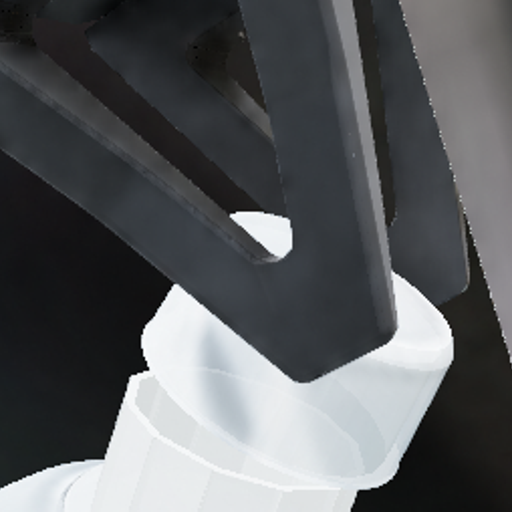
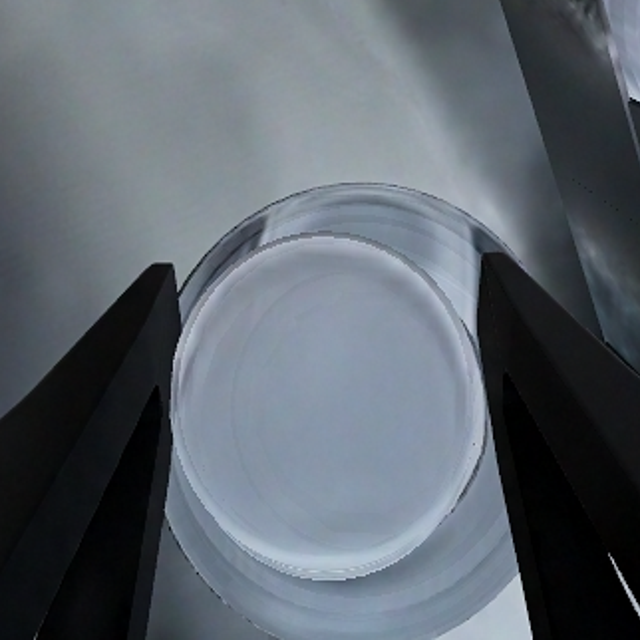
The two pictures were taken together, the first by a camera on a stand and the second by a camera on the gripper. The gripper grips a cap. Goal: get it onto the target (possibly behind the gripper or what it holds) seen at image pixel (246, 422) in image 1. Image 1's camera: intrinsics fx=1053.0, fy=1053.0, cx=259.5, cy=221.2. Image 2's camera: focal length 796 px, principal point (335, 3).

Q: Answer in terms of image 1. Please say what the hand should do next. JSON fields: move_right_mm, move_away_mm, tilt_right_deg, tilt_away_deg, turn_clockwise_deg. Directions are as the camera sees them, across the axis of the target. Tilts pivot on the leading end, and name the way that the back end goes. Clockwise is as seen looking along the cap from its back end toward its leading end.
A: {"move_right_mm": -2.3, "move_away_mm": -5.0, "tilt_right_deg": -9, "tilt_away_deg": 3, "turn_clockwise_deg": 0}
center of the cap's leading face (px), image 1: (273, 393)
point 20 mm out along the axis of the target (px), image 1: (289, 296)
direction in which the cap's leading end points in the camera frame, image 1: [-0.45, 0.85, 0.27]
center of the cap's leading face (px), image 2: (329, 402)
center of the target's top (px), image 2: (366, 406)
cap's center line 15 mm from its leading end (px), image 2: (331, 385)
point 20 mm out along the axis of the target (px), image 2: (374, 413)
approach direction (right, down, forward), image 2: [-0.02, 0.41, 0.91]
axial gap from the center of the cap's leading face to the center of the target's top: 4 mm
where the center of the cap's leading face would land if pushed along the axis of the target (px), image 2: (329, 401)
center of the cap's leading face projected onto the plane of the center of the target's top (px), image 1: (265, 415)
